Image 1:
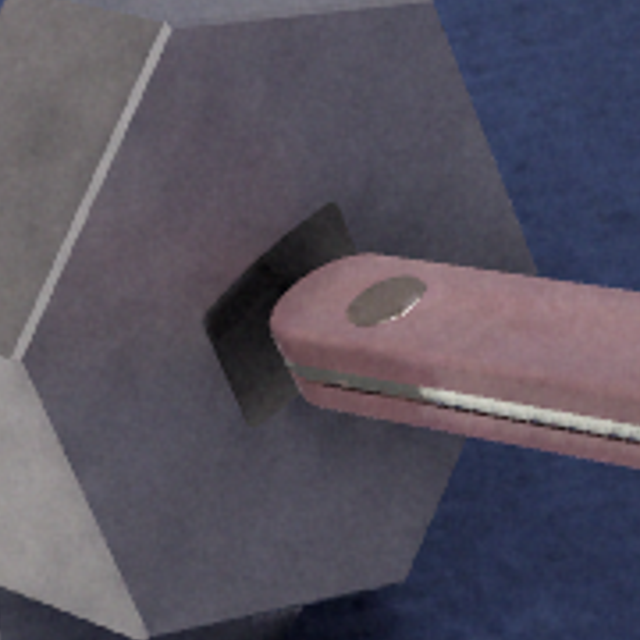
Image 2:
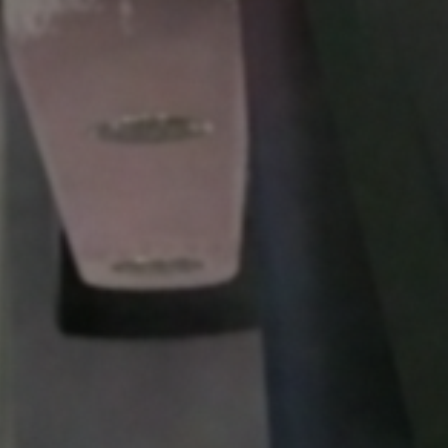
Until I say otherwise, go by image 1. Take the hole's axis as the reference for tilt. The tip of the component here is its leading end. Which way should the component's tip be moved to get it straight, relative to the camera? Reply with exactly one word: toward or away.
toward

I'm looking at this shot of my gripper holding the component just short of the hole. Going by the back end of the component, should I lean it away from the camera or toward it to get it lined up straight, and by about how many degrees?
Away from the camera, 4°

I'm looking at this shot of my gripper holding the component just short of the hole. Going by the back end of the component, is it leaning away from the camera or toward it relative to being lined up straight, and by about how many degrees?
Toward the camera, 4°

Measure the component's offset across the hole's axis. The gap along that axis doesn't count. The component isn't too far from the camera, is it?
Yes, it is.

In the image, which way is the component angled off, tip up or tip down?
Tip down

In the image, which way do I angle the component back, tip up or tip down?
Tip up
